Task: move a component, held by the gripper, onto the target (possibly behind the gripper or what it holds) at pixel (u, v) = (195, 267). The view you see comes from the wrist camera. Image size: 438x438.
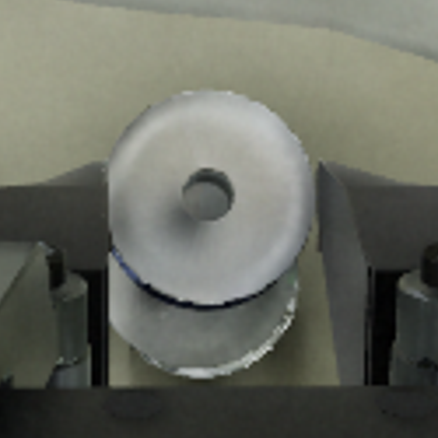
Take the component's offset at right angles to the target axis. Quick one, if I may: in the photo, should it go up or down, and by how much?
Down, 6.8 mm
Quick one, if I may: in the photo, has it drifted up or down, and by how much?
Up, 6.8 mm
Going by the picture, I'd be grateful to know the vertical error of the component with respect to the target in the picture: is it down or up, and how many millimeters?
Up, 6.8 mm
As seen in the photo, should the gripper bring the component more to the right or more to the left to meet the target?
It should bring it more to the left.
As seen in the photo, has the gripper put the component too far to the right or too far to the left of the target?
It has put it too far to the right.
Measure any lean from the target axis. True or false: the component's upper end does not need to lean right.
true
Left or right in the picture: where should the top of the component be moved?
Left
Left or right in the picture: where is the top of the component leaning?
Right
